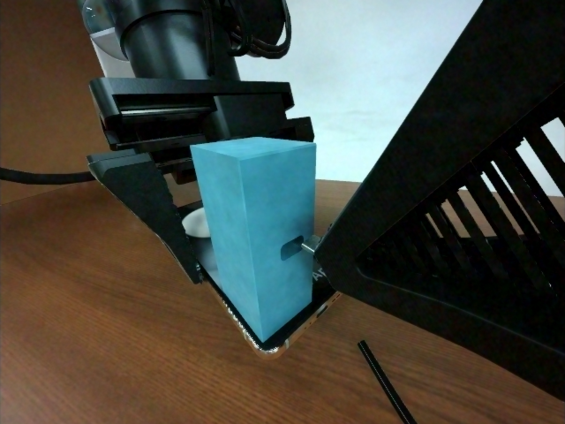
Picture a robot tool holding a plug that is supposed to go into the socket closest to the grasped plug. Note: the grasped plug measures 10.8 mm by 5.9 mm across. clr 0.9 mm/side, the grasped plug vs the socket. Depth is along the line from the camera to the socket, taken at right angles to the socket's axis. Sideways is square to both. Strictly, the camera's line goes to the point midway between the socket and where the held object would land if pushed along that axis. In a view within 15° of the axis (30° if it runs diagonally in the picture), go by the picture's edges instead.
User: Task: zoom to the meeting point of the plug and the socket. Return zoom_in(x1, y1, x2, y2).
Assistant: zoom_in(260, 180, 360, 280)
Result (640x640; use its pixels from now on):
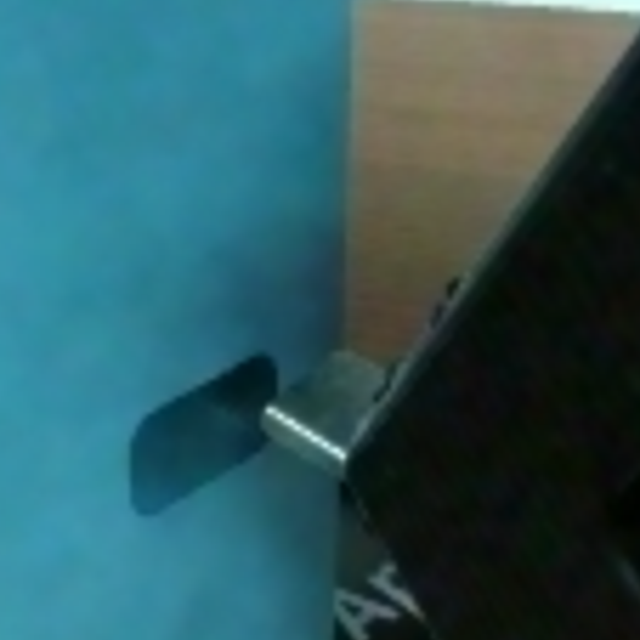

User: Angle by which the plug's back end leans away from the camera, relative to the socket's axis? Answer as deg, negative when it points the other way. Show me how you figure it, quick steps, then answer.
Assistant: Leading end at (303, 388)
10 mm back along its center line: (452, 474)
If it were straight, that would be at (443, 465)
The difference has a component of 14.7 px away from the camera
At about 9.01 px/mm, that's 14.7 / 9.01 = 1.6 mm
Its back end leans asin(1.6 / 10) = 9° that way, so its leading end points towards the camera
=> 9

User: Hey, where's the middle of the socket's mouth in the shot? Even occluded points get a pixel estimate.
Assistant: (206, 434)

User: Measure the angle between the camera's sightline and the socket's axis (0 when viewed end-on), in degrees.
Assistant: 53 degrees

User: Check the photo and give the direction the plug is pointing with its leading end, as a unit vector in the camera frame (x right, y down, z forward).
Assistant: [-0.73, -0.38, 0.56]

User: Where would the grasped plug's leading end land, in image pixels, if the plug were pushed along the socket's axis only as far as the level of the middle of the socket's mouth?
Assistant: (231, 348)

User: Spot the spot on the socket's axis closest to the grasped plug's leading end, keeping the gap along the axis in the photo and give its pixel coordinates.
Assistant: (275, 477)

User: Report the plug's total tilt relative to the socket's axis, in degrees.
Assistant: 9 degrees
